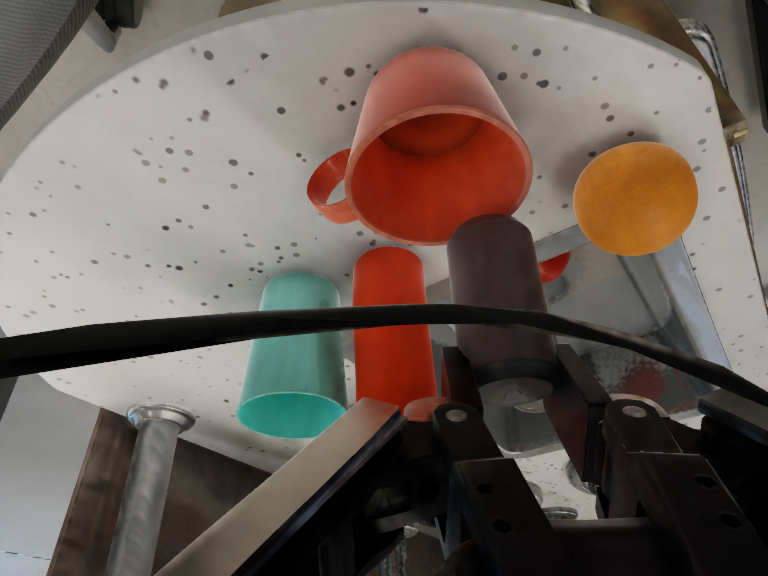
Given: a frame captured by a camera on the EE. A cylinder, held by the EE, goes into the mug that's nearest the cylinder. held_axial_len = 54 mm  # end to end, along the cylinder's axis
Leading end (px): x=487, y=235
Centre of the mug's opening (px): x=437, y=185
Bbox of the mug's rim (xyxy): [351, 113, 525, 242]
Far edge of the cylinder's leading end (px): x=489, y=256
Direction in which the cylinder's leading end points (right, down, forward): [-0.03, -0.85, 0.52]
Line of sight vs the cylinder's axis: 54 degrees
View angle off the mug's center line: 43 degrees
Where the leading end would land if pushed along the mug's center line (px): x=484, y=220
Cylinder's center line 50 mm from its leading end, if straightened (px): x=512, y=370
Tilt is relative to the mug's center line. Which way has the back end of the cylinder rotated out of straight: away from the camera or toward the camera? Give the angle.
Away from the camera, 6°
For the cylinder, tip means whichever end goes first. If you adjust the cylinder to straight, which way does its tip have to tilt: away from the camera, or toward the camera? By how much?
Away from the camera, 6 degrees
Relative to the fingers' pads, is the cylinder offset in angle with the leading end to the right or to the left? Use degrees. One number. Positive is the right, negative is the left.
-1
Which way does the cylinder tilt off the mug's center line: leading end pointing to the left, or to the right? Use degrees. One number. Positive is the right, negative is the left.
+1
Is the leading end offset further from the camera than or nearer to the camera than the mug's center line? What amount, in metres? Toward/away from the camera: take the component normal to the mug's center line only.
Further, 0.019 m
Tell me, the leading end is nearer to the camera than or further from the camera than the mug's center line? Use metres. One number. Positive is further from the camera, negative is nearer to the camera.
+0.019
